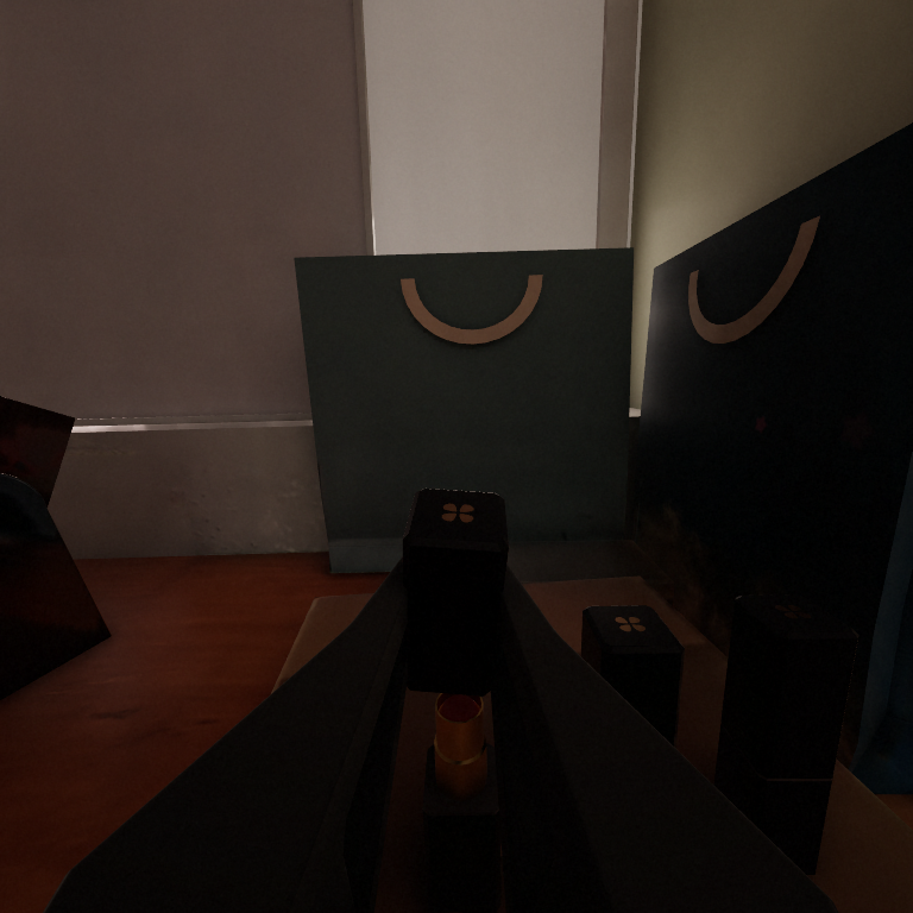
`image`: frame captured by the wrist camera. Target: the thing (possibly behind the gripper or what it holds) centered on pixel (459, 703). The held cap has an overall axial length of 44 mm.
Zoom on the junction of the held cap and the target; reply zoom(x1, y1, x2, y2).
zoom(220, 450, 630, 860)
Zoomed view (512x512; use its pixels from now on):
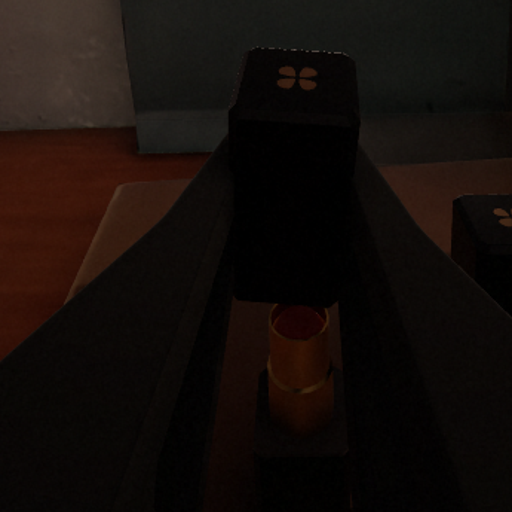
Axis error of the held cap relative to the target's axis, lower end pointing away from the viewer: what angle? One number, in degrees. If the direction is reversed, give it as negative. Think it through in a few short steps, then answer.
If it were straight, the held cap would be seen about 53° from end-on
It's seen about 38° from end-on
Its back end leans 53 - 38 = 15° toward the viewer, so its lower end points away from the viewer
Final answer: 15
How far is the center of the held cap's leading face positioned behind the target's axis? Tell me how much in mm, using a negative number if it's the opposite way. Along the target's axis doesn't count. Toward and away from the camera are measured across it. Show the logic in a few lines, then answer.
Lower end at (287, 256), target at (298, 316)
Gap along the axis ≈ 17.3 mm
Pushed straight on, it lands at (289, 328)
Its miss has a component of 11.4 px toward the viewer
Scale that way ≈ 3.66 px/mm
Offset = 11.4 / 3.66 = 3.1 mm
Final answer: -3.1
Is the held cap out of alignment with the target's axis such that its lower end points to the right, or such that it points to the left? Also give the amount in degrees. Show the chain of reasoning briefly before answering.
Lower end at (287, 256)
30 mm back along its center line: (293, 142)
If it were straight, that would be at (282, 119)
The difference has a component of 10.5 px to the right
At about 5.34 px/mm, that's 10.5 / 5.34 = 2.0 mm
Its back end leans asin(2.0 / 30) = 4° that way, so its lower end points to the left
Final answer: left, 4°
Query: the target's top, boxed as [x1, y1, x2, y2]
[268, 294, 328, 341]
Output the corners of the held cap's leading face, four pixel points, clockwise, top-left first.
(244, 212), (336, 219), (338, 308), (228, 299)
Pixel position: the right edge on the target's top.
(328, 315)
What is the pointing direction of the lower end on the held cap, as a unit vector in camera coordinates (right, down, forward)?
[-0.05, 0.89, 0.44]
